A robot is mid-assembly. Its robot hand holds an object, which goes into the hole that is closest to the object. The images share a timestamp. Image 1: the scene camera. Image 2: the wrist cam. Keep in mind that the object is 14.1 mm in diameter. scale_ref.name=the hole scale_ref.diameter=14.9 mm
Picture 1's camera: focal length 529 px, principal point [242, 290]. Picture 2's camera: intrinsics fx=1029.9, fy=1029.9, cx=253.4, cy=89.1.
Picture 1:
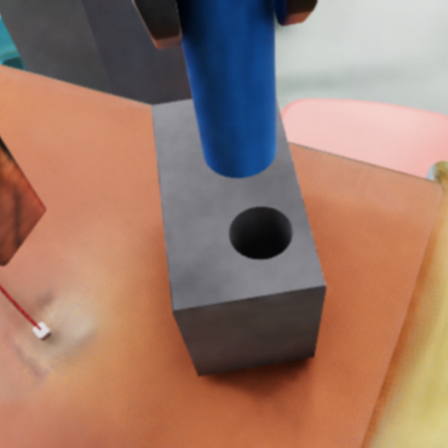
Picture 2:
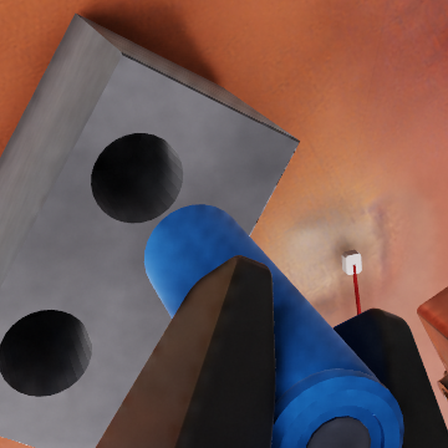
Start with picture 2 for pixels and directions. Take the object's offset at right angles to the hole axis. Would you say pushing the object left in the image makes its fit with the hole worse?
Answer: No

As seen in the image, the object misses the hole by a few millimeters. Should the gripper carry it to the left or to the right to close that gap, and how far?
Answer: To the left, 1.9 mm

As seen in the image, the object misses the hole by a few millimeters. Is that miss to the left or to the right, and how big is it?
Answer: To the right, 1.9 mm

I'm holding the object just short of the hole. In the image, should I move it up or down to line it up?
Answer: up

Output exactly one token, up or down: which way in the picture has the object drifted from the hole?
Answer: down

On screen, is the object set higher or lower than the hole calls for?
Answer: lower
